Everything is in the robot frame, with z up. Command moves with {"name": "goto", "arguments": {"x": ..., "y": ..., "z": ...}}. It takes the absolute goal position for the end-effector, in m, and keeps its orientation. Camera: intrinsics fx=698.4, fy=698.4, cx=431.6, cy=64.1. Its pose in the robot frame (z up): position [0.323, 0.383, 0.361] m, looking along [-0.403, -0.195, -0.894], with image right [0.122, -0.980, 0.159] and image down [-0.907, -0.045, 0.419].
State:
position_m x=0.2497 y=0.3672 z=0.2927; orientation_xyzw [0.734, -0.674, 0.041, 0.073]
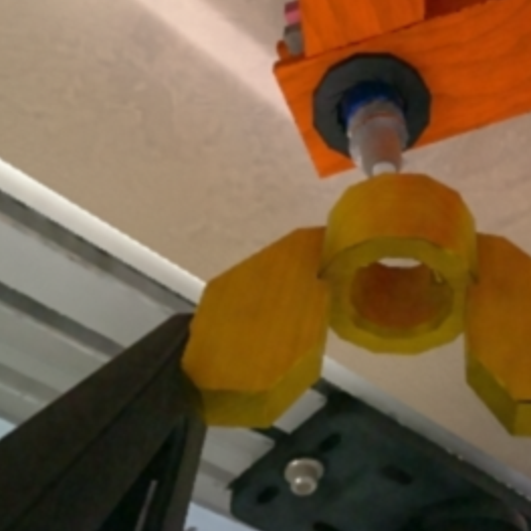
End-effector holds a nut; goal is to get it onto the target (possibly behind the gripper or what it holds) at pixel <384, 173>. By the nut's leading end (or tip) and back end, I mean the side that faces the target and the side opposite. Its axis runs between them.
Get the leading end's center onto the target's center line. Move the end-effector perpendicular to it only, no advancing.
{"name": "goto", "arguments": {"x": 0.2434, "y": 0.3668, "z": 0.2927}}
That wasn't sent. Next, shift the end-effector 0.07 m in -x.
{"name": "goto", "arguments": {"x": 0.1797, "y": 0.3672, "z": 0.2927}}
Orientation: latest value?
[0.734, -0.674, 0.041, 0.073]
